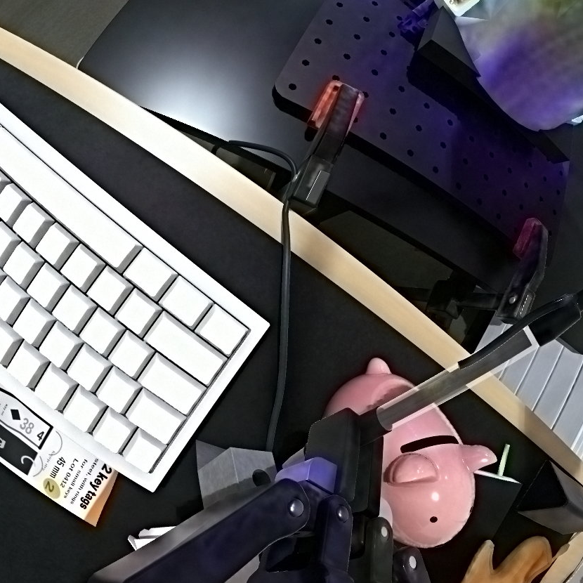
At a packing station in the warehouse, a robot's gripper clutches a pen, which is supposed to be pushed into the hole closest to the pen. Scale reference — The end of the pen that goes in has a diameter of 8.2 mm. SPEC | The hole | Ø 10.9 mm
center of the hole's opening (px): (261, 479)
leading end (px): (285, 467)
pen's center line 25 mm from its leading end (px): (326, 448)
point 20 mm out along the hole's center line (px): (289, 463)
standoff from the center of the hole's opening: 14.6 mm
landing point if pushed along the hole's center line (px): (265, 478)
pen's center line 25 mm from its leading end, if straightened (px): (324, 443)
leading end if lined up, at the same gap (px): (281, 467)

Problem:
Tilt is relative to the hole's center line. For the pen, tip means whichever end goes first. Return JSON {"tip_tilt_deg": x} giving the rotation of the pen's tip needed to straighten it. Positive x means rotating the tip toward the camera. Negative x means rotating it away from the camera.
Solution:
{"tip_tilt_deg": 1.6}

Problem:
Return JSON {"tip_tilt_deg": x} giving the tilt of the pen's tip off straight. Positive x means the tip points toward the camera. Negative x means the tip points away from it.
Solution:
{"tip_tilt_deg": -1.6}

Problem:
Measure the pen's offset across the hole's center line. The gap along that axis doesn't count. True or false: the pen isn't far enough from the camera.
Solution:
False

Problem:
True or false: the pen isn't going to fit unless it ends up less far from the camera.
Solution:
True

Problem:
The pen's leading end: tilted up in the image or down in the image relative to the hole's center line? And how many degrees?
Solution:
up, 5.2 degrees

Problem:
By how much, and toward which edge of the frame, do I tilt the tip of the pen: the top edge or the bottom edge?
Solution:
5.2° toward the bottom edge
